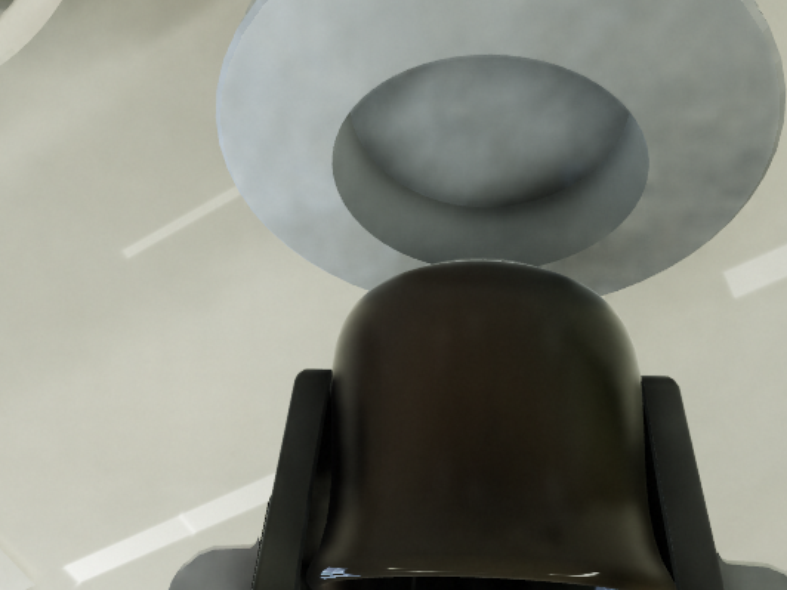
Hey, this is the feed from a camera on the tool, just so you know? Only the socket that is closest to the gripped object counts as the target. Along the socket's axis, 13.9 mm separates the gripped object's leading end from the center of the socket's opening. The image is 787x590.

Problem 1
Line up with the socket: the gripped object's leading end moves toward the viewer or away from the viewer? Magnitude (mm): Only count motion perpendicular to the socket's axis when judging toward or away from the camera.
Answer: toward, 22.8 mm

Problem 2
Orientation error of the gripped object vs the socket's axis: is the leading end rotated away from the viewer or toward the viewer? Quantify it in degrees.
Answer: away, 1°

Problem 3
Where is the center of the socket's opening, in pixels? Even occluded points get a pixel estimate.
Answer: (486, 186)

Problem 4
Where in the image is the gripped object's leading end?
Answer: (481, 314)

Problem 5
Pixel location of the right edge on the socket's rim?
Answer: (646, 186)

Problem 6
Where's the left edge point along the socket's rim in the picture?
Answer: (335, 187)

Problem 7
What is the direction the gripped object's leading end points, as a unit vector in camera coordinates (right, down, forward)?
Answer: [0.04, -0.79, 0.62]

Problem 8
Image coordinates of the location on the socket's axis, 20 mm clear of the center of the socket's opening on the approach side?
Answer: (486, 278)

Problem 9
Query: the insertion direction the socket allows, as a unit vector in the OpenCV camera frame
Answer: [0.06, -0.80, 0.60]

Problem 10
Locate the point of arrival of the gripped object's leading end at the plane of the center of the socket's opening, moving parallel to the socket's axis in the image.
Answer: (481, 257)

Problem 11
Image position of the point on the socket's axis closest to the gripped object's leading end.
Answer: (486, 248)

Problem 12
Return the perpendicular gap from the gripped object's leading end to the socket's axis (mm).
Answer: 22.9 mm
